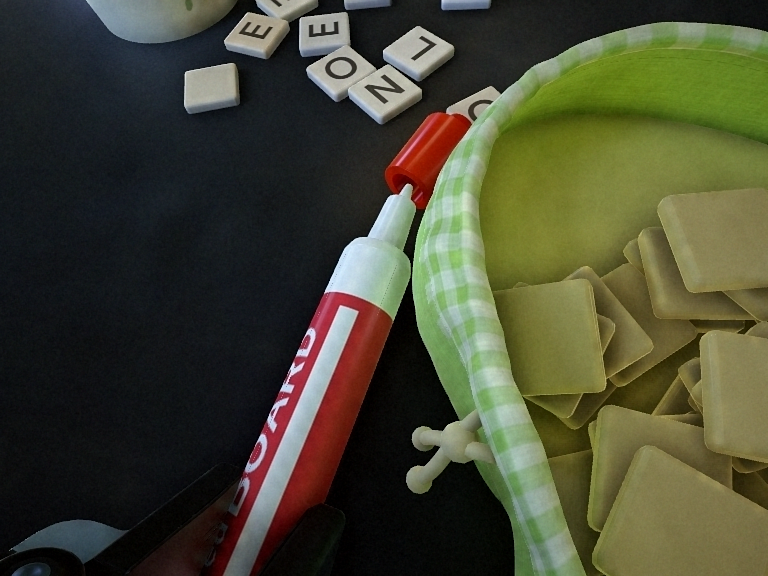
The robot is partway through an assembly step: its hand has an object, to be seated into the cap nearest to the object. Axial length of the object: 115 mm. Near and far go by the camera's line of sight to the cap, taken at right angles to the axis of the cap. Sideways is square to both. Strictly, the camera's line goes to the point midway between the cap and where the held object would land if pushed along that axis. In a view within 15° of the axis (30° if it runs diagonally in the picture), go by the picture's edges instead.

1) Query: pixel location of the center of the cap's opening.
(407, 188)

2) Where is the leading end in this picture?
(409, 185)

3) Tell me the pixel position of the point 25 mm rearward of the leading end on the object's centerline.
(376, 264)

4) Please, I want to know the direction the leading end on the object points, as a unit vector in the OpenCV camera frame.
[0.35, -0.86, 0.37]

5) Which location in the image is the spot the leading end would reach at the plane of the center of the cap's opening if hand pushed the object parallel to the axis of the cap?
(415, 178)

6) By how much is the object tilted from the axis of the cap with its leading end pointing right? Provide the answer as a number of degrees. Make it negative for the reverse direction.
-15.2

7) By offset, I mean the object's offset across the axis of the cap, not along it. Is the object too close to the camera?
Yes.

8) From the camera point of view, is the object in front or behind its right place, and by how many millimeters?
In front, 7.1 mm
